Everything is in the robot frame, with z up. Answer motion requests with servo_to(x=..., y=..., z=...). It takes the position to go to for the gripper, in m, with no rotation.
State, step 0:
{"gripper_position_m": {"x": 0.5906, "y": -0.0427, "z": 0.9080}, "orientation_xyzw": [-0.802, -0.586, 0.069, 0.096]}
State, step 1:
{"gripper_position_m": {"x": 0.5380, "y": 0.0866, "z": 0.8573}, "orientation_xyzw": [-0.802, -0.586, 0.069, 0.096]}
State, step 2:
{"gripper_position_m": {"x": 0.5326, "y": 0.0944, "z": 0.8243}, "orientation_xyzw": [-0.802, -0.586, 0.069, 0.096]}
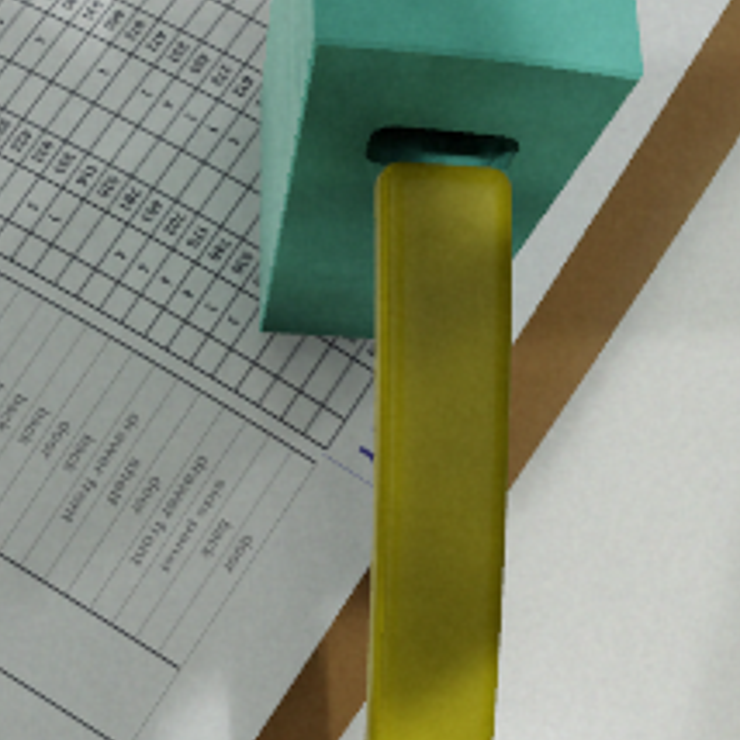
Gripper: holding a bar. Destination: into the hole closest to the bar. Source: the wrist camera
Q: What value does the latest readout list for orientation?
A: [-0.802, -0.586, 0.069, 0.096]

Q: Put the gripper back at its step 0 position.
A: servo_to(x=0.5906, y=-0.0427, z=0.9080)
